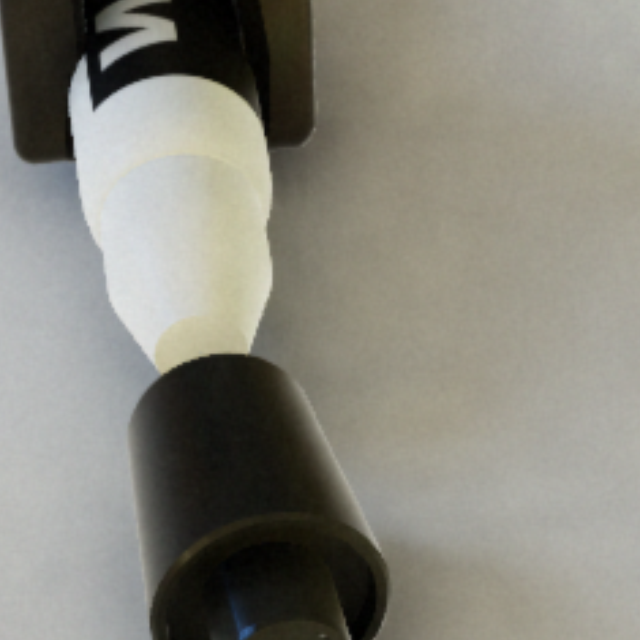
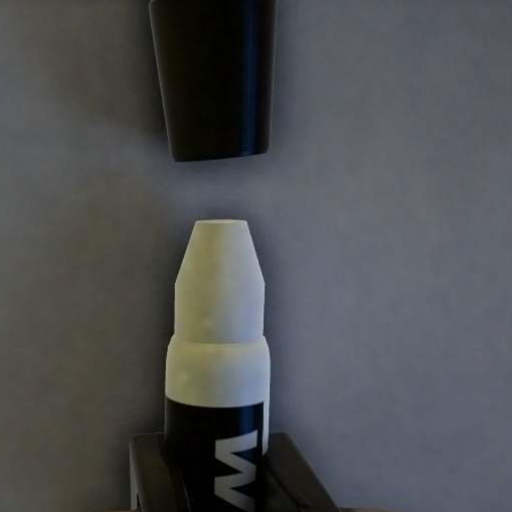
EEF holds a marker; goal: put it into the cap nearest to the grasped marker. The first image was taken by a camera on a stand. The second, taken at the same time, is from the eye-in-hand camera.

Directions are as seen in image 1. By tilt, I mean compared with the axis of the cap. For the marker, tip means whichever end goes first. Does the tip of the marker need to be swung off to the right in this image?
Yes.

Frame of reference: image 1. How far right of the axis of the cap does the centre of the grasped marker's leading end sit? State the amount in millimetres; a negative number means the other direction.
0.4

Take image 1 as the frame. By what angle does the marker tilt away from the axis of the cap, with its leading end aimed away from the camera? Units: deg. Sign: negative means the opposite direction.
1

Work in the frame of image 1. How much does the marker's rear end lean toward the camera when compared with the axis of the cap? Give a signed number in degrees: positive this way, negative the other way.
1
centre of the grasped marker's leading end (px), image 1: (200, 352)
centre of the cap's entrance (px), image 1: (218, 427)
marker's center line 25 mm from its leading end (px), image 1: (175, 177)
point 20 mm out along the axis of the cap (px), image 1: (177, 288)
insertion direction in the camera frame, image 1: [0.19, 0.63, -0.75]
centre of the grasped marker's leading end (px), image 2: (221, 221)
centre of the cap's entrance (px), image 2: (220, 154)
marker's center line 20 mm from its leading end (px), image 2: (217, 343)
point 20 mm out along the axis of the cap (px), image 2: (226, 280)
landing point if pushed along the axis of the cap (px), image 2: (217, 154)
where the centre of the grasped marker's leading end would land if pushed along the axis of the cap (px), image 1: (222, 426)
